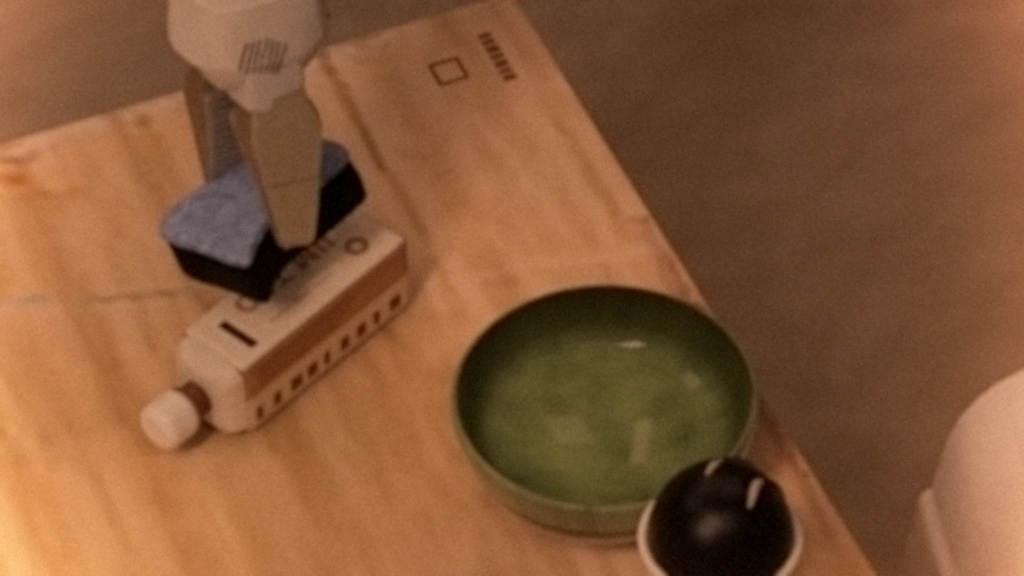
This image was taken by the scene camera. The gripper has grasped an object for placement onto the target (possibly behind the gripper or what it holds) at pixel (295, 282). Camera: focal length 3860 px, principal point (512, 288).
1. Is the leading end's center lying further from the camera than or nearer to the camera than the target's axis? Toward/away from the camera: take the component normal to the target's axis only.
Further

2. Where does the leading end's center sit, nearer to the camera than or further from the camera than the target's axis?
Further

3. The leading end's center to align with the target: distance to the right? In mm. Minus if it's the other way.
9

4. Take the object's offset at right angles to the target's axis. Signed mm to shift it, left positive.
-9 mm

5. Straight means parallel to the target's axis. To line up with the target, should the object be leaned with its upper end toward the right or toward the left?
Its upper end should be leaned toward the right.

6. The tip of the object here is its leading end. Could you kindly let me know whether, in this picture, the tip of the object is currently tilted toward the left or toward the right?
The tip is tilted toward the right.

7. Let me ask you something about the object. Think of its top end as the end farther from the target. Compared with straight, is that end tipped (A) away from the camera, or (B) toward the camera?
A

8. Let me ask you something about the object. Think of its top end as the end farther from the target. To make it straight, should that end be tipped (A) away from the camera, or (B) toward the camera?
B
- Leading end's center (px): (275, 235)
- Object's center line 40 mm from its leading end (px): (252, 191)
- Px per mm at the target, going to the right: 1.6
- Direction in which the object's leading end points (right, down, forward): [0.31, 0.67, 0.68]

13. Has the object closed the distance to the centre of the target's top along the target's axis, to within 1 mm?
No
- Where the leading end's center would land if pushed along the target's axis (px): (280, 279)
